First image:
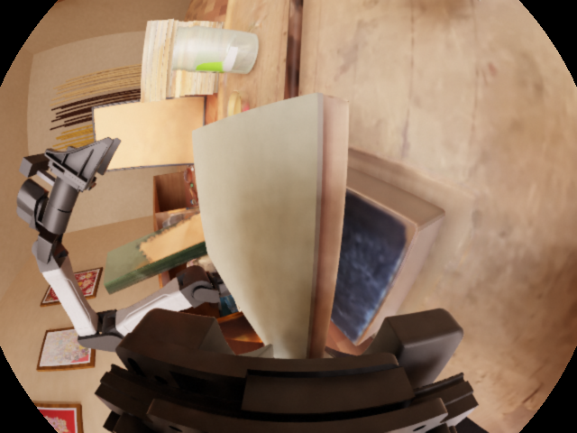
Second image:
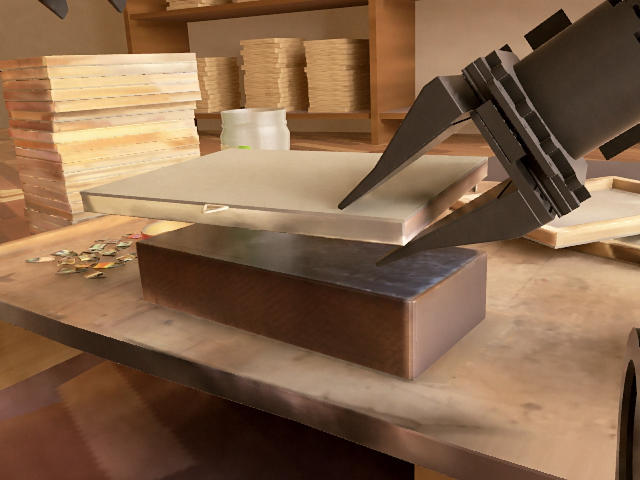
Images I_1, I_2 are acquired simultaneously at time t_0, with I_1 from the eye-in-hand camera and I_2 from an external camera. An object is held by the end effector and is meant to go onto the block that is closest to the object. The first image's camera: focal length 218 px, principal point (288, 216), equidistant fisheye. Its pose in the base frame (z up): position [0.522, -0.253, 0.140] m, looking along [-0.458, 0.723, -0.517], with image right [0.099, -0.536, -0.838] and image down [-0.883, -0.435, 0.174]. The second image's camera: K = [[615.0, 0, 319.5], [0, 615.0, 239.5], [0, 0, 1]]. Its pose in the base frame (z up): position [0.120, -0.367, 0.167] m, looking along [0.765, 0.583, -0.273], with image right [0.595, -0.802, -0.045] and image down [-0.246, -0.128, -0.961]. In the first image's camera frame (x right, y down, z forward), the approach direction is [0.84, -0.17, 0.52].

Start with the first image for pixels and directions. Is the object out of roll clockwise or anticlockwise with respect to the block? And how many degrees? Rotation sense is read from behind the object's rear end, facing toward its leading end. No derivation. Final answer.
8° anticlockwise
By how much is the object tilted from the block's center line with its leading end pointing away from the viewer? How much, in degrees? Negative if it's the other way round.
-1
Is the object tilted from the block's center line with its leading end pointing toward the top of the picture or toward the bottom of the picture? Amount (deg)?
2° up
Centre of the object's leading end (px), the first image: (238, 223)
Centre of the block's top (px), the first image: (278, 214)
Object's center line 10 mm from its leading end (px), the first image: (227, 226)
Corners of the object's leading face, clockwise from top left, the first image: (202, 129), (349, 98), (318, 382), (216, 250)
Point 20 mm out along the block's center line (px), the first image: (258, 218)
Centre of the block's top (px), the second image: (297, 246)
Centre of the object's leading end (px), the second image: (293, 193)
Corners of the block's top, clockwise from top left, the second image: (130, 242), (228, 213), (489, 250), (413, 301)
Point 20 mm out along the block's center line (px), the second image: (296, 218)
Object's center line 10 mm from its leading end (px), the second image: (292, 178)
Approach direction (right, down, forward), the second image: [0.04, 0.96, 0.27]
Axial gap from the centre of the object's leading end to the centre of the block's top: 37.4 mm
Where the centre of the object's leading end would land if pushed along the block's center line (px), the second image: (296, 246)
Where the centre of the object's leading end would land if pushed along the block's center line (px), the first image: (278, 215)
